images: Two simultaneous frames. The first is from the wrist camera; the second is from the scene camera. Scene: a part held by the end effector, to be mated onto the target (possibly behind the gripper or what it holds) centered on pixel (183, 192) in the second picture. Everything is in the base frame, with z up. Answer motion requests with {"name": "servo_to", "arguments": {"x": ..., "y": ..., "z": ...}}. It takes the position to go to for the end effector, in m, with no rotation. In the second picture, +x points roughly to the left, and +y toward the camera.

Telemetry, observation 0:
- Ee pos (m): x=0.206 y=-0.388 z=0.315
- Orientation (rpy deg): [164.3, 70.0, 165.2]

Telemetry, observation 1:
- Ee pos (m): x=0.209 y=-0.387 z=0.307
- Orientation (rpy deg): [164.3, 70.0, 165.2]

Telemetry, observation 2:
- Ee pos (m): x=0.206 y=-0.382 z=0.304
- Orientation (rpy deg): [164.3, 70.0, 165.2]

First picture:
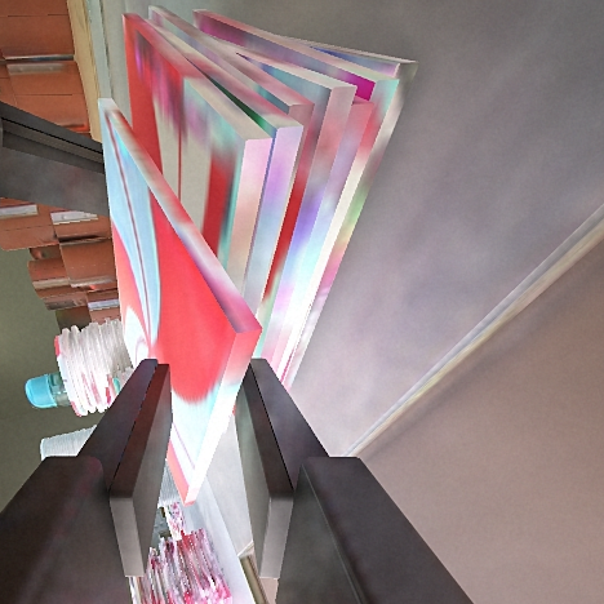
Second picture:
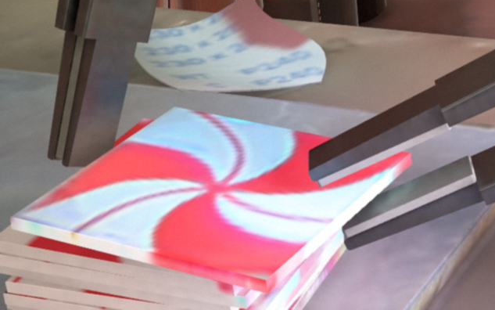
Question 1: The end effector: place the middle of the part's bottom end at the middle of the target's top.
{"name": "servo_to", "arguments": {"x": 0.220, "y": -0.406, "z": 0.294}}
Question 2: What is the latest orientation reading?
[164.3, 70.0, 165.2]
